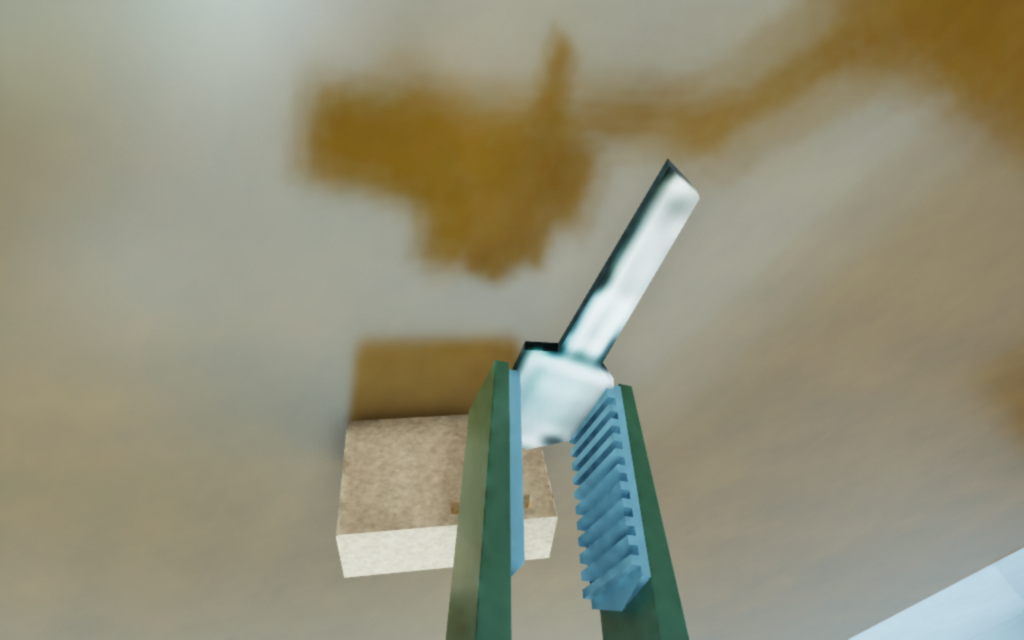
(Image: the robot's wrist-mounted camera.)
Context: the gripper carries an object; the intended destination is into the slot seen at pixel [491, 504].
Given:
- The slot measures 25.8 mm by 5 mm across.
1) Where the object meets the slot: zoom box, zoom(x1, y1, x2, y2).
zoom(280, 220, 680, 620)
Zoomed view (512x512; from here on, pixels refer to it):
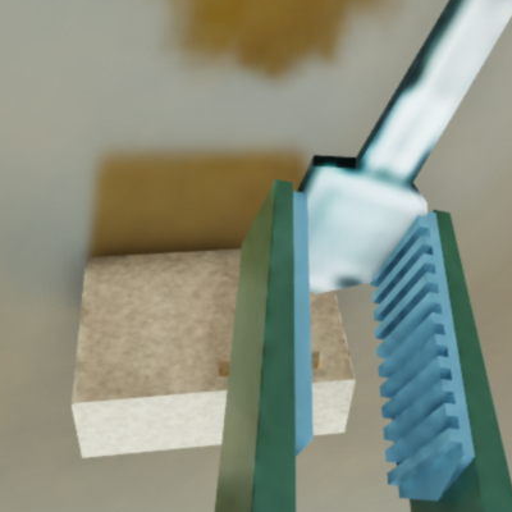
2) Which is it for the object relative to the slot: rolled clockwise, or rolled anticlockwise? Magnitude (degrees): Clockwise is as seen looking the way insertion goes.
Clockwise, 12°
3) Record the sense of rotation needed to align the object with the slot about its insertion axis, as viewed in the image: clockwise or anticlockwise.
anticlockwise
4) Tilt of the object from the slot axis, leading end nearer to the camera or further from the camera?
Further
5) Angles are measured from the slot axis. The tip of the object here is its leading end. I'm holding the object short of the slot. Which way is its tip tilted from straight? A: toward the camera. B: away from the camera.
B
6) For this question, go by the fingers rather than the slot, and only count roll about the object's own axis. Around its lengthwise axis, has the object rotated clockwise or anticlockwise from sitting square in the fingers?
Clockwise
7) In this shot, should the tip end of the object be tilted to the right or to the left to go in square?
It should be tilted to the right.
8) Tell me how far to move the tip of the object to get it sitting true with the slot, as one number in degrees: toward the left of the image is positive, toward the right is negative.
-14°
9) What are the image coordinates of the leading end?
(308, 286)
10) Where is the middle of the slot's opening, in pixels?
(270, 363)
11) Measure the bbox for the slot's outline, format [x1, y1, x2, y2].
[217, 350, 323, 376]
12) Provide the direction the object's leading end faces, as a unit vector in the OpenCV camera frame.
[-0.31, 0.68, 0.66]
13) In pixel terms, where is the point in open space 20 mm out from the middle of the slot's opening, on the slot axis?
(275, 313)
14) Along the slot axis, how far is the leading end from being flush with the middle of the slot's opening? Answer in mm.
30.6 mm
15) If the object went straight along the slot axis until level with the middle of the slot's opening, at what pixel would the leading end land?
(298, 366)
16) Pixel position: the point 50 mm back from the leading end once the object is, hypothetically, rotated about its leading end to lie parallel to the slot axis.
(331, 107)
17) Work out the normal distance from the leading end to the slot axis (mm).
6.8 mm
